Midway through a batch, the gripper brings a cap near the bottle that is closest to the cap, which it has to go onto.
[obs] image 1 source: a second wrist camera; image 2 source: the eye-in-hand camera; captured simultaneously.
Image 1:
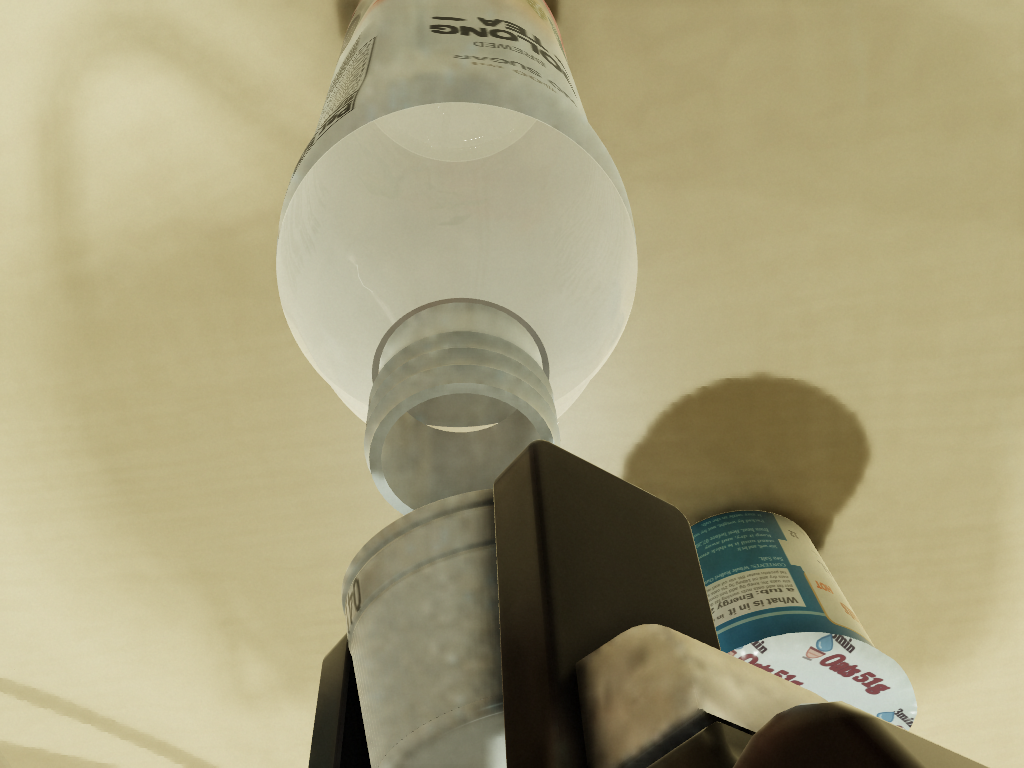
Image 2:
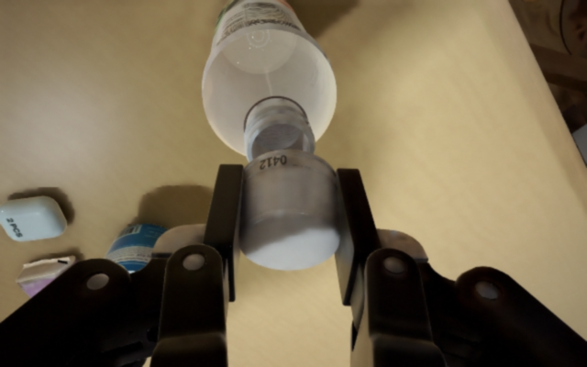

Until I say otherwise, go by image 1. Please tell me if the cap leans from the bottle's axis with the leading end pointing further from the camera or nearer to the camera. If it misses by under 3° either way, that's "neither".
nearer
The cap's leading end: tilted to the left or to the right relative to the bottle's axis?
left
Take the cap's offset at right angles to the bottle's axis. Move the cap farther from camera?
No
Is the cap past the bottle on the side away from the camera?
Yes
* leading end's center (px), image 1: [482, 574]
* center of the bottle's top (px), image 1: [463, 460]
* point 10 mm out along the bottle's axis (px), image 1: [464, 509]
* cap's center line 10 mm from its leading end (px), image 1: [498, 651]
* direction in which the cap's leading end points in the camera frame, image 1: [-0.20, -0.70, 0.68]
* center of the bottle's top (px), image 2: [281, 150]
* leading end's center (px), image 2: [288, 185]
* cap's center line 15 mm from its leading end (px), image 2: [288, 222]
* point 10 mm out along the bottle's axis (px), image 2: [283, 164]
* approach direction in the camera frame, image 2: [-0.12, -0.54, 0.84]
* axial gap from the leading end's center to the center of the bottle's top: 20.8 mm
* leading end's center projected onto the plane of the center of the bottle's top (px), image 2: [282, 155]
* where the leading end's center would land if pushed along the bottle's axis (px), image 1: [477, 464]
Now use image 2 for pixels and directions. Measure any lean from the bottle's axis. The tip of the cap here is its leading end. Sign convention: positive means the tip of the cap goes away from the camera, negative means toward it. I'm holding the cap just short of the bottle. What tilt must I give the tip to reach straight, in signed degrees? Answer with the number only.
12.9
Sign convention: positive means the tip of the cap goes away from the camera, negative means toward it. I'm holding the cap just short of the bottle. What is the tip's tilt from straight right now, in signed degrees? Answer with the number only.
-12.9
